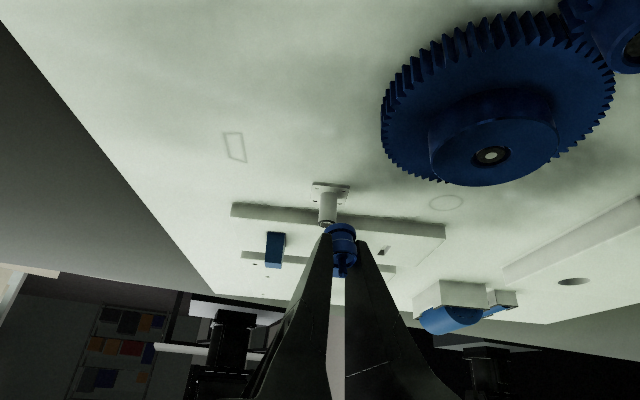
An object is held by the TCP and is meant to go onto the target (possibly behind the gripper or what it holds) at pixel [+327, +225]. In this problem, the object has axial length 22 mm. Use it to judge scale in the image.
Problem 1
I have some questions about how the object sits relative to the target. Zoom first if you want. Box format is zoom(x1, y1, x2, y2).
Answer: zoom(280, 210, 380, 310)
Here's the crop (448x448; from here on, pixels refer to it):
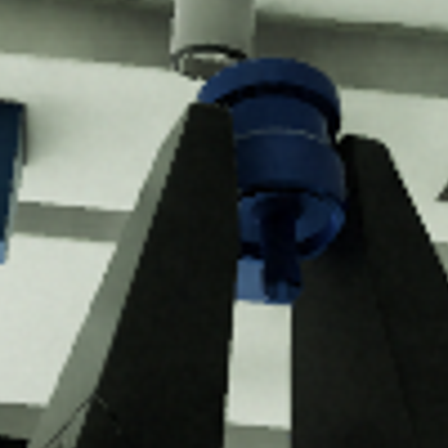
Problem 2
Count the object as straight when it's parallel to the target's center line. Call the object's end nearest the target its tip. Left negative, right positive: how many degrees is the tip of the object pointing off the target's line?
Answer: -5°
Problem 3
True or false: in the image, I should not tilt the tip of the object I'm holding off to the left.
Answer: True
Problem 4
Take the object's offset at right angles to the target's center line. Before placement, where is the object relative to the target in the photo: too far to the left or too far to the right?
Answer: It's too far to the right.
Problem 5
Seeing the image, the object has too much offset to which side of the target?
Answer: The right
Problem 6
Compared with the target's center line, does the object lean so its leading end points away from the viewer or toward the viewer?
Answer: Away
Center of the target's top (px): (210, 67)
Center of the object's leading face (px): (266, 101)
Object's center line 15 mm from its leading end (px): (276, 224)
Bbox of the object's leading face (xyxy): [194, 53, 339, 146]
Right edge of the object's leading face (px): (339, 101)
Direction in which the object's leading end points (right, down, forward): [-0.02, -0.70, 0.71]
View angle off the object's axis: 50°
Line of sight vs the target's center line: 65°
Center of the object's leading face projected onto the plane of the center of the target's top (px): (268, 70)
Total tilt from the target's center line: 17°
